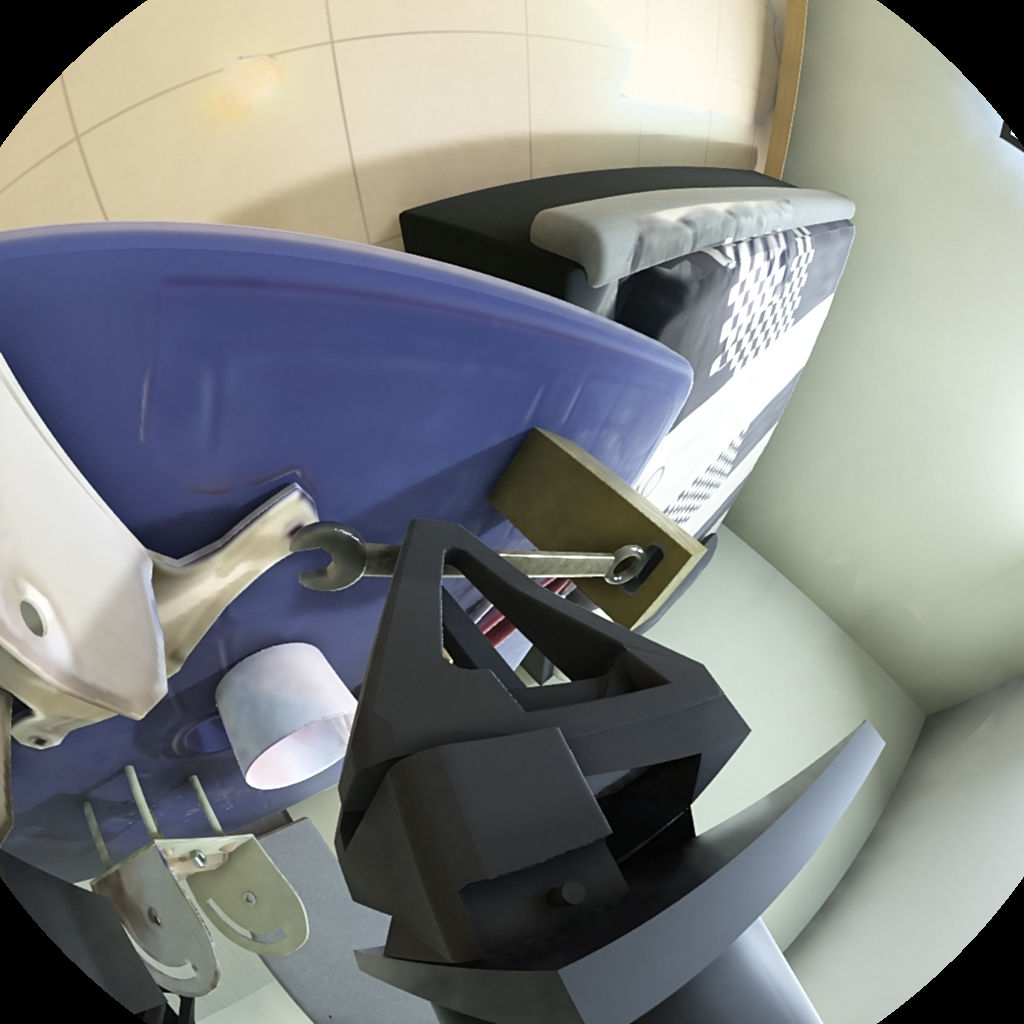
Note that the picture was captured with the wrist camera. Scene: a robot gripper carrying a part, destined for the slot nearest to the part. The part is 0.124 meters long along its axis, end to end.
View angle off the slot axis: 17 degrees
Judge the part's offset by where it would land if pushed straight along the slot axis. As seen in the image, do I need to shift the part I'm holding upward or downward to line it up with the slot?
downward
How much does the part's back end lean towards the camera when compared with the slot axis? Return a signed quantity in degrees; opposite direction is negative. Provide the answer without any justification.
-26
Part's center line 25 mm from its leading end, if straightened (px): [619, 570]
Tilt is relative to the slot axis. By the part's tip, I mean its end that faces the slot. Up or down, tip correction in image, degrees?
Up 11°
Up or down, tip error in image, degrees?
Down 11°
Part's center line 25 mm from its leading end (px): [591, 565]
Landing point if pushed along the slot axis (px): [641, 564]
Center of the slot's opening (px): [642, 568]
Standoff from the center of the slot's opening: 1 mm
